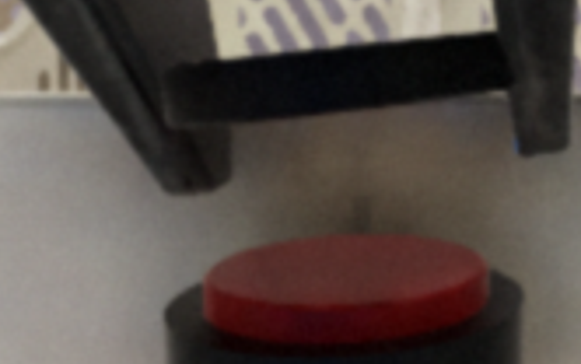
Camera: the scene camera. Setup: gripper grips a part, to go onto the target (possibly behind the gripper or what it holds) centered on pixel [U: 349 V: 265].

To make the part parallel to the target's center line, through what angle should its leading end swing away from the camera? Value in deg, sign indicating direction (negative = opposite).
6
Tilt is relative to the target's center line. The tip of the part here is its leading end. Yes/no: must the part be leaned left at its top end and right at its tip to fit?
no
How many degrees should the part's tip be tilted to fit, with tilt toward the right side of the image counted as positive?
-6°
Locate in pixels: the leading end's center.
x=353, y=105
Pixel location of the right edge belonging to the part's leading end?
x=528, y=84
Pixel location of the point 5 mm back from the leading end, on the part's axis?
x=349, y=61
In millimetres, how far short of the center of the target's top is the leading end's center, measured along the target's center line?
17.5 mm
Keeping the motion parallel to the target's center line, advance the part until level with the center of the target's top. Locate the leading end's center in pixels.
x=354, y=258
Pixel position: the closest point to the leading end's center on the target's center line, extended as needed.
x=348, y=109
